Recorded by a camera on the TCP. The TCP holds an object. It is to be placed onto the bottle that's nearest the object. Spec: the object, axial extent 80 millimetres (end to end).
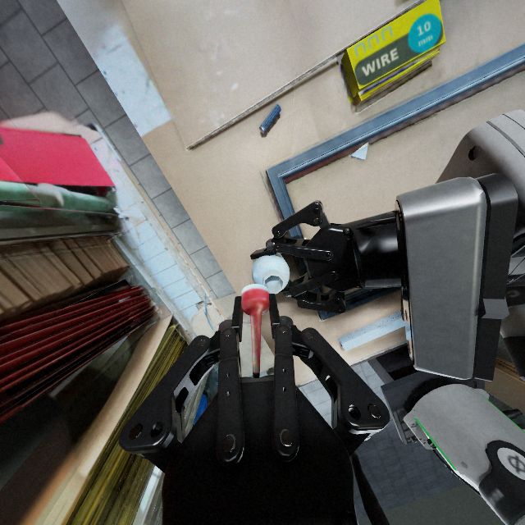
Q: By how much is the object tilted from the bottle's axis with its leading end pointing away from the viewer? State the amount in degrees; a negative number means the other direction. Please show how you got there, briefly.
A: If it were straight, the object would be seen about 28° from end-on
It's seen about 51° from end-on
Its rear end leans 51 - 28 = 23° away from the viewer, so its leading end points toward the viewer
Answer: -23
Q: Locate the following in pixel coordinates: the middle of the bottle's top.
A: [273, 284]
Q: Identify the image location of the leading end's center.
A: [255, 293]
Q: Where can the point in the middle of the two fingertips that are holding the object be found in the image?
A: [255, 301]
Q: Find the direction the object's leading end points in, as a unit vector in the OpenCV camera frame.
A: [-0.05, -0.64, 0.77]
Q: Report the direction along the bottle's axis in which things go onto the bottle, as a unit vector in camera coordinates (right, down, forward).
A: [-0.04, -0.29, 0.95]
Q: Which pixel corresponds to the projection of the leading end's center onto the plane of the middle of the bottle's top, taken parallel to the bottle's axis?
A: [255, 288]
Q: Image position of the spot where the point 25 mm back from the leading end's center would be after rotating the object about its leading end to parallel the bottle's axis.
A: [255, 306]
